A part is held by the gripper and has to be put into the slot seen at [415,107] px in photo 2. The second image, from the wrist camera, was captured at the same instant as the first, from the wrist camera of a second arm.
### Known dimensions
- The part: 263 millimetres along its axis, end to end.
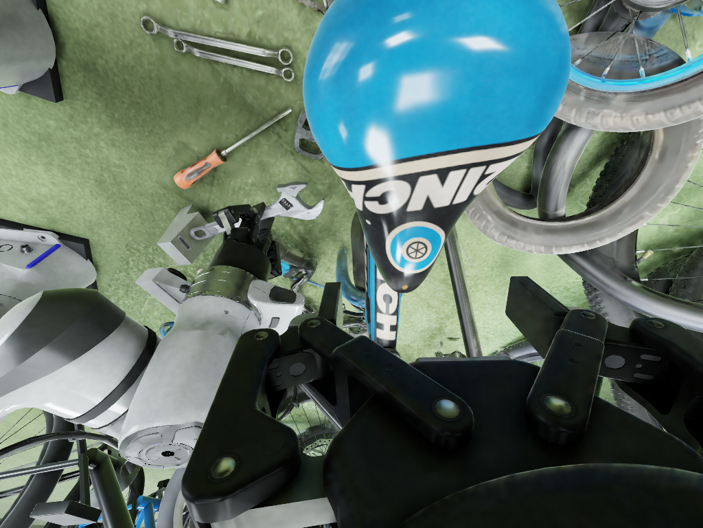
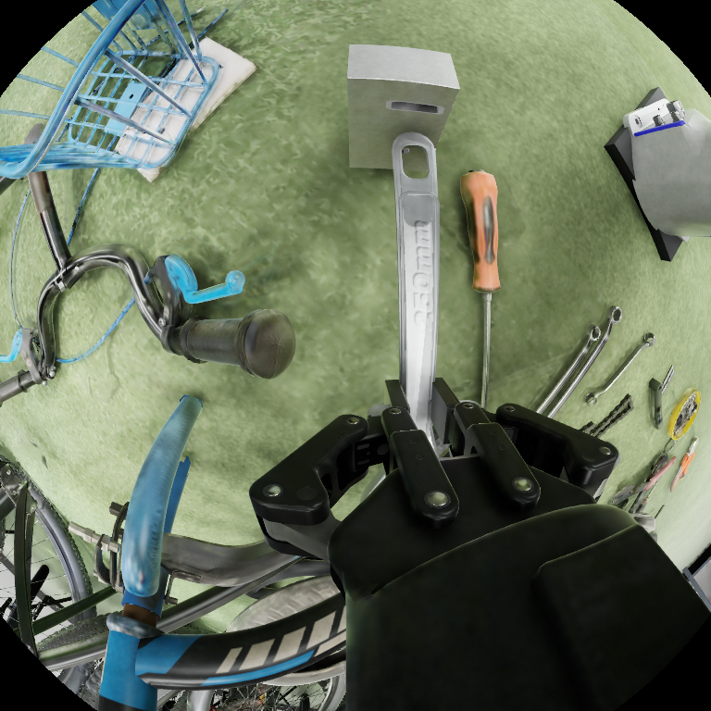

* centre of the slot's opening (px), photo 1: (184, 243)
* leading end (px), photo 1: (192, 235)
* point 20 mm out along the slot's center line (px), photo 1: (192, 242)
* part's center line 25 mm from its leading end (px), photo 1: (202, 232)
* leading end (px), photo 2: (412, 133)
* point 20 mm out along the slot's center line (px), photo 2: (418, 132)
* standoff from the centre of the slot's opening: 5 mm
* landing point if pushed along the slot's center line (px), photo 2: (411, 127)
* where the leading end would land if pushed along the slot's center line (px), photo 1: (190, 236)
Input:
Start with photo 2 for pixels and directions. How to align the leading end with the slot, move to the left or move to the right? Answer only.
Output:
right
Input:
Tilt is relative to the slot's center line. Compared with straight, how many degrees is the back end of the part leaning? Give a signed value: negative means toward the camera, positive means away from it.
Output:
+11°
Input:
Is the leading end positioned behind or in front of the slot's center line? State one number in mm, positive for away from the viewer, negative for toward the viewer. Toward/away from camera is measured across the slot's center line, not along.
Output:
18
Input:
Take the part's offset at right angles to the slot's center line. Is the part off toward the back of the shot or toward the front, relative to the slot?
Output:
Toward the back
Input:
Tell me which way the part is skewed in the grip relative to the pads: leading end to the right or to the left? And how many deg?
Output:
1 degree right
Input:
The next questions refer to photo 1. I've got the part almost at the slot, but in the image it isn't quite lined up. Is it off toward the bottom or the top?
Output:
top
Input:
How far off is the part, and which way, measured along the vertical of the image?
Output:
11 mm toward the top
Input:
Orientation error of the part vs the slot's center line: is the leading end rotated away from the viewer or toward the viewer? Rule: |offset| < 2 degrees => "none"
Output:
toward
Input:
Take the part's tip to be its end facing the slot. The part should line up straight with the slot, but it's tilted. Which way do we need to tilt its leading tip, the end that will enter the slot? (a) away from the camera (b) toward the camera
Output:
a
